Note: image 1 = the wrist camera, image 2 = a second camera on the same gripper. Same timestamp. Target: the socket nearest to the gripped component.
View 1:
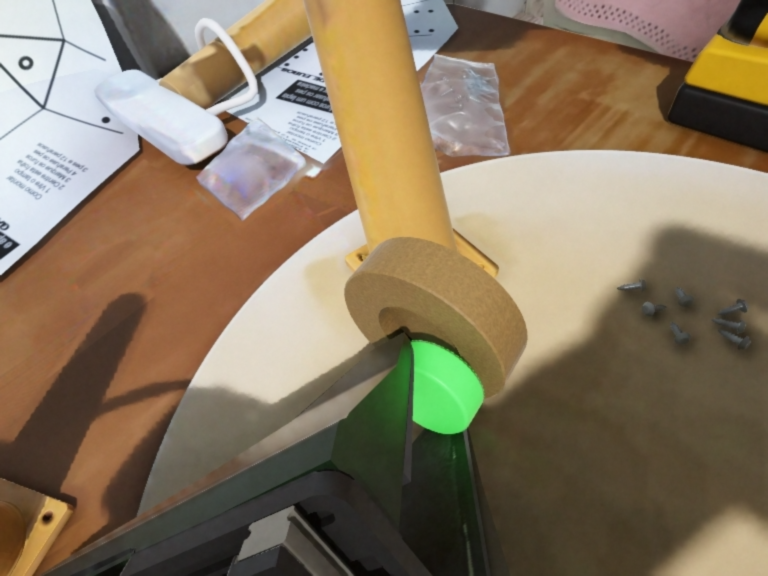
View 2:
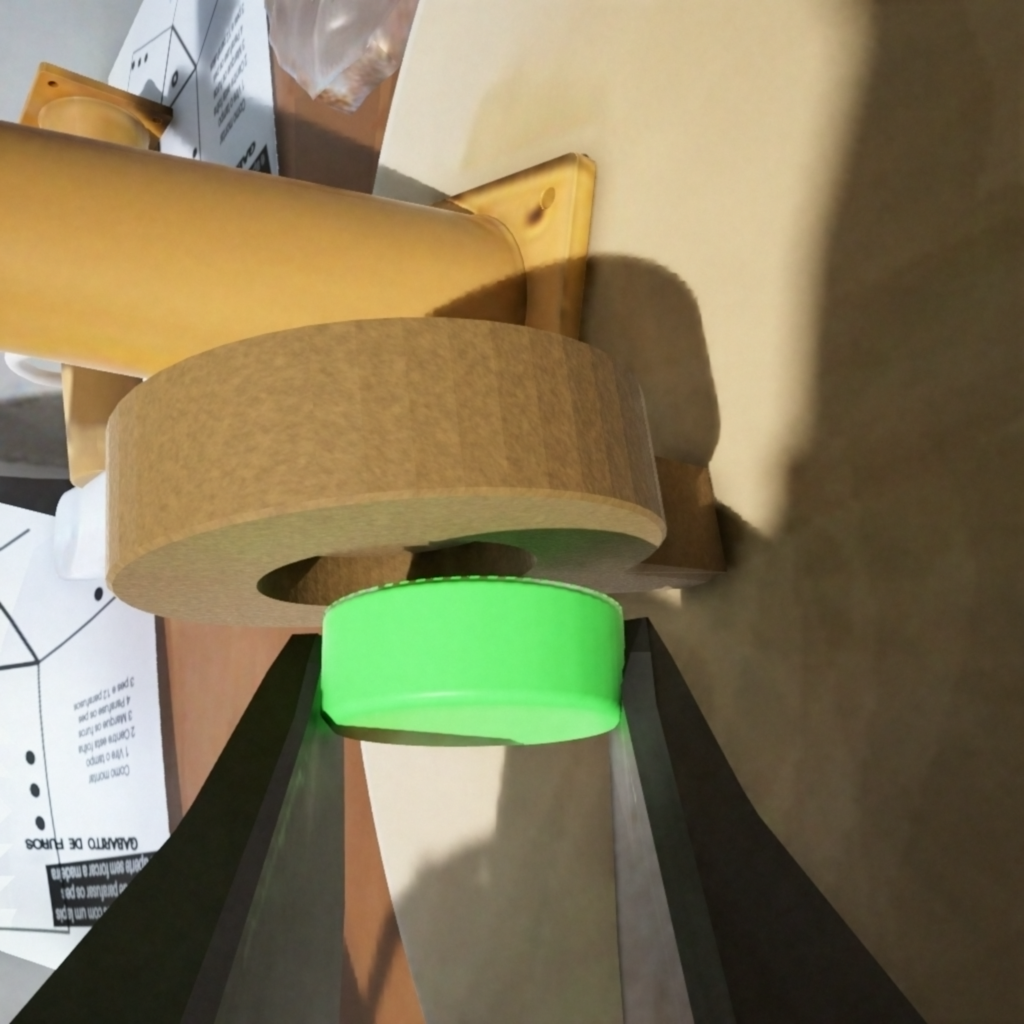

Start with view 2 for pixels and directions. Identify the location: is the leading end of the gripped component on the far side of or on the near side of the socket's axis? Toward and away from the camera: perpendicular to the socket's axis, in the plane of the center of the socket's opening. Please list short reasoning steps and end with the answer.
View 2: leading end at [474, 620], socket at [399, 577]
View 1: leading end at [439, 376], socket at [418, 340]
Let g be the gap along the axis, d the offset away from view 2's camera, and s the offset to the right in view 2
s ≈ 8.2 mm
In view 2 it looks 5.6 mm out along the axis: 0.98 g + 0.21 d - 0.01 s = 5.6
In view 1 it looks 12.9 mm across the axis (right is positive): -0.59 d + 0.81 s = 12.9
Solving: g = 8.1 mm, d = -10.6 mm
Final answer: Near side

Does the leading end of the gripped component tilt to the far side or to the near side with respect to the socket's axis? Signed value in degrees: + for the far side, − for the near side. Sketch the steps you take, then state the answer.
Leading end at [474, 620]
10 mm back along its center line: [475, 711]
If it were straight, that would be at [484, 711]
The difference has a component of 0.6 px to the near side
At about 0.65 px/mm, that's 0.6 / 0.65 = 0.9 mm
Its tail end leans asin(0.9 / 10) = 5° that way, so its leading end points to the far side
Final answer: 5

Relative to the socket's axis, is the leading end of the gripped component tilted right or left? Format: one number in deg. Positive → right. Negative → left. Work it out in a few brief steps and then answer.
Leading end at [474, 620]
10 mm back along its center line: [475, 711]
If it were straight, that would be at [484, 711]
The difference has a component of 9.4 px left
At about 9.25 px/mm, that's 9.4 / 9.25 = 1.0 mm
Its tail end leans asin(1.0 / 10) = 6° that way, so its leading end points right
Final answer: 6
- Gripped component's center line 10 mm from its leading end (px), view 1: [424, 398]
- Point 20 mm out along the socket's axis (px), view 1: [387, 383]
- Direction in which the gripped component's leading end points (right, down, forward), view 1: [0.55, -0.61, 0.58]
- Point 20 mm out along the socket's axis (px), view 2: [414, 741]
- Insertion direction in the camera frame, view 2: [-0.12, -0.96, 0.27]
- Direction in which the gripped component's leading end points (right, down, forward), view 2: [-0.02, -0.93, 0.37]
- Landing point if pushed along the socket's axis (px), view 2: [466, 550]
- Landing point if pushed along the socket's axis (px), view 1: [451, 358]
